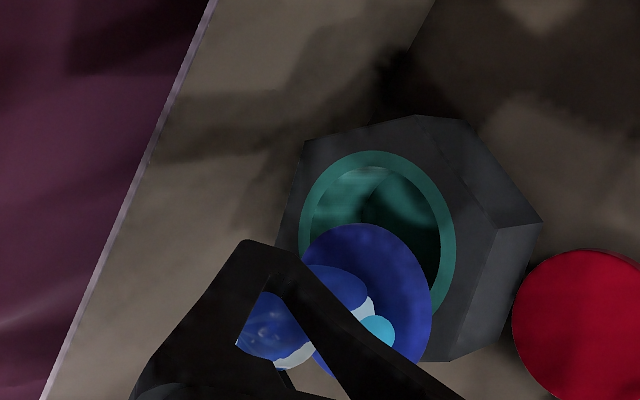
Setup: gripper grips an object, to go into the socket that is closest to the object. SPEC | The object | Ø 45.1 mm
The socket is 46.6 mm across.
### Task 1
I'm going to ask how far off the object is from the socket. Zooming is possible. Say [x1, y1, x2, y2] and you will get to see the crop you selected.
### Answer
[190, 50, 540, 400]
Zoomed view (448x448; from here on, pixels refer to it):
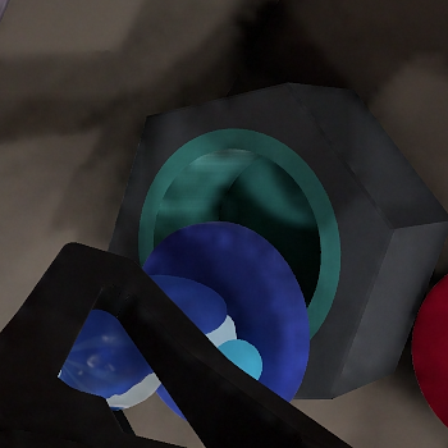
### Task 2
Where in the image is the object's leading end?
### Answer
[224, 324]
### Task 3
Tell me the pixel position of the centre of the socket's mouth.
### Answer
[232, 249]
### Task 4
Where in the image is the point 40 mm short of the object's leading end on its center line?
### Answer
[91, 355]
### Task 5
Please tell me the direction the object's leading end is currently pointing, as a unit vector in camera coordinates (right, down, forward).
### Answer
[0.67, -0.05, 0.74]
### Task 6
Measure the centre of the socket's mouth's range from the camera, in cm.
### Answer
23.1 cm
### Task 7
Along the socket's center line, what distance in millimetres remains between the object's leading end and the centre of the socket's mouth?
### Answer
13.8 mm
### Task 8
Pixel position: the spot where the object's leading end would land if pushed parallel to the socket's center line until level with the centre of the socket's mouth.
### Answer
[258, 315]
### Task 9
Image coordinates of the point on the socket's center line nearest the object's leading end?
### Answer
[197, 253]
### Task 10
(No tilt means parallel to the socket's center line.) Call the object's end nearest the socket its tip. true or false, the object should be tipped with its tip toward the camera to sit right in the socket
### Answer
false
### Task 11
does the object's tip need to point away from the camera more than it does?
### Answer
yes
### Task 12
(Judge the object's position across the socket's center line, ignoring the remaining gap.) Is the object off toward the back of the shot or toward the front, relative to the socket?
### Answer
Toward the front
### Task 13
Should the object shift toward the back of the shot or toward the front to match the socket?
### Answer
Toward the back
